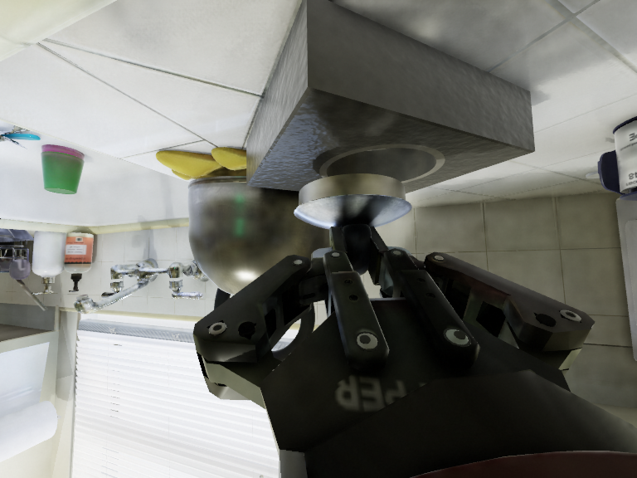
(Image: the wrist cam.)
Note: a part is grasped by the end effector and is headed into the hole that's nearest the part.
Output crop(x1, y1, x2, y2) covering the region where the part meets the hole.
crop(150, 30, 480, 360)
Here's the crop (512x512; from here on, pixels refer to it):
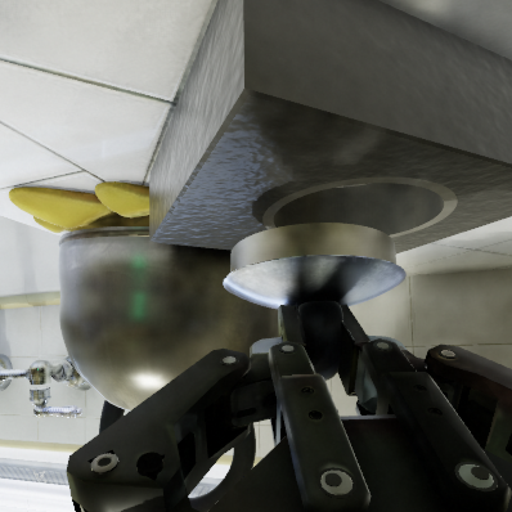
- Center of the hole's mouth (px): (354, 217)
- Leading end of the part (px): (310, 255)
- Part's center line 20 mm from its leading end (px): (312, 301)
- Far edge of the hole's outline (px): (351, 240)
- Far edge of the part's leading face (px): (315, 276)
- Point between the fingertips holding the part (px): (311, 325)
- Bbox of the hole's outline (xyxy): [273, 183, 443, 241]
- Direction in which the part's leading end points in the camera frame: [-0.01, -0.99, 0.16]
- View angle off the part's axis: 71°
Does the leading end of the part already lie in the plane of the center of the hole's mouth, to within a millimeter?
No
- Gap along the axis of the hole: 20.9 mm
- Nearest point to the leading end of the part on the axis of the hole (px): (356, 262)
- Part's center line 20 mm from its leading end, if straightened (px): (312, 301)
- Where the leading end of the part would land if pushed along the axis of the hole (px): (309, 207)
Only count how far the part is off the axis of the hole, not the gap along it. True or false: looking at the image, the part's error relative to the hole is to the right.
False
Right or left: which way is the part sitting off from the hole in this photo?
left
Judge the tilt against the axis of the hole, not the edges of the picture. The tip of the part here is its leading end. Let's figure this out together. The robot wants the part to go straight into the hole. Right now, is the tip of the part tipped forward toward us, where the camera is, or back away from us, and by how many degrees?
Back away from us, 5 degrees.
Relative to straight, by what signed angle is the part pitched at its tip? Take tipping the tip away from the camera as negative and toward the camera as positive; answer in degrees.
-5°
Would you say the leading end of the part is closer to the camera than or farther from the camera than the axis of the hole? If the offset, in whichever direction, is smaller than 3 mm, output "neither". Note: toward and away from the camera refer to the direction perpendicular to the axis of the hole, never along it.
Closer
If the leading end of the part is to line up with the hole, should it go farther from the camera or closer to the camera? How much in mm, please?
18.4 mm farther
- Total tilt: 5°
